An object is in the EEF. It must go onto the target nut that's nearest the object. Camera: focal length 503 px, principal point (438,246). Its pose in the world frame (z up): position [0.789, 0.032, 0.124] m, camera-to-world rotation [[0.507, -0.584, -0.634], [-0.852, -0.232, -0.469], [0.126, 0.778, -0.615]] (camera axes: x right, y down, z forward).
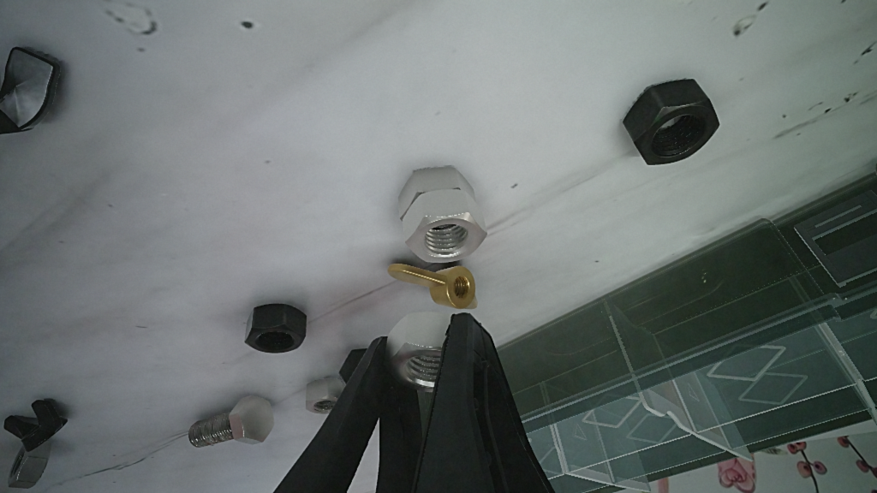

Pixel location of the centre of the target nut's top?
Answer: (447,241)
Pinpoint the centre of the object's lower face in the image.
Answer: (433,335)
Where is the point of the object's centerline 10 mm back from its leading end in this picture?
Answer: (431,365)
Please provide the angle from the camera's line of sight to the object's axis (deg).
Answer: 55
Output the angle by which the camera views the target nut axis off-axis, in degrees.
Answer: 52
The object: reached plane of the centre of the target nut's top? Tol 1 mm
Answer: No
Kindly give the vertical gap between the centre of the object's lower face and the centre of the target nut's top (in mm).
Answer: 29
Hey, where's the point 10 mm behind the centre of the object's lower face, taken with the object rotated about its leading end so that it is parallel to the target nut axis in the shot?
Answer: (437,367)
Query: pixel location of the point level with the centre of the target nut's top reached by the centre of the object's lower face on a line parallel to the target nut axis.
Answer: (422,255)
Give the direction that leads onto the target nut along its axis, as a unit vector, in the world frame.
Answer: [0.00, 0.00, -1.00]
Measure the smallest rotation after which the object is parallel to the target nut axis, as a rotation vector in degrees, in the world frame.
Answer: [13, 0, 0]
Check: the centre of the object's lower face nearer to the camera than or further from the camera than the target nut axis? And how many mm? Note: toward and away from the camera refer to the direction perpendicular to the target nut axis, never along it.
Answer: 5 mm further
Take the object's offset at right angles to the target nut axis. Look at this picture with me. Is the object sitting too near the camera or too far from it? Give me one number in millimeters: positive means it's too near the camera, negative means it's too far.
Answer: -5 mm
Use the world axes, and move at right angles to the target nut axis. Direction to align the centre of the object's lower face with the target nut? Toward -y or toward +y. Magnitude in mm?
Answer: 4 mm -y
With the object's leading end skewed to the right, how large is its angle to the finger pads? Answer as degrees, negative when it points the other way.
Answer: 0
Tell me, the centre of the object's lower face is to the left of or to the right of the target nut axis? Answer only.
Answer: Left
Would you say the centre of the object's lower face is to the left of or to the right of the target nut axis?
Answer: Left
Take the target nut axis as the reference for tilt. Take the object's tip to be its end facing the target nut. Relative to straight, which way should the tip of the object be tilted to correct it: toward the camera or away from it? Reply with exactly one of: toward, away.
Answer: toward
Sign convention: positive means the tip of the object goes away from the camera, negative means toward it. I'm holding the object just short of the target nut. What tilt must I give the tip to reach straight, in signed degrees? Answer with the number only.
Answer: -8
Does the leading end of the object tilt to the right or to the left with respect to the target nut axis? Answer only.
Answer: Right
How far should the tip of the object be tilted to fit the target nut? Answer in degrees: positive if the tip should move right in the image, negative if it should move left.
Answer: -10°
